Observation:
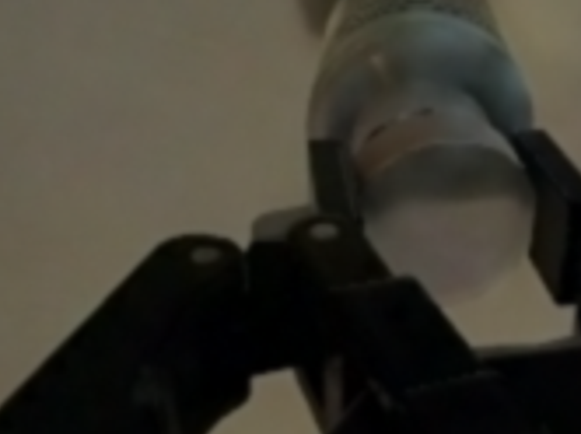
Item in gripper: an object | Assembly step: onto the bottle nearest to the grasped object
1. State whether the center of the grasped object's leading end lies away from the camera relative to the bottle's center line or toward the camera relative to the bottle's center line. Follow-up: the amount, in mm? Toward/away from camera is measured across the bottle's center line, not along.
Away, 1.6 mm
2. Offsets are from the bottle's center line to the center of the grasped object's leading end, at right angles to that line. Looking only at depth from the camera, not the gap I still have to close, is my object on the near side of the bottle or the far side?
It's on the far side.
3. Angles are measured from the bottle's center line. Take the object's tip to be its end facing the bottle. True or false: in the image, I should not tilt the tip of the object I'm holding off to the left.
True
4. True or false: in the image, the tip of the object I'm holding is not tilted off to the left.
False
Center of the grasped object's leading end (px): [431, 198]
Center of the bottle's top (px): [425, 176]
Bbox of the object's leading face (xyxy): [337, 112, 520, 274]
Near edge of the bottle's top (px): [417, 109]
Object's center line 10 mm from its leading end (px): [440, 223]
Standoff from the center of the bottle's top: 7.2 mm
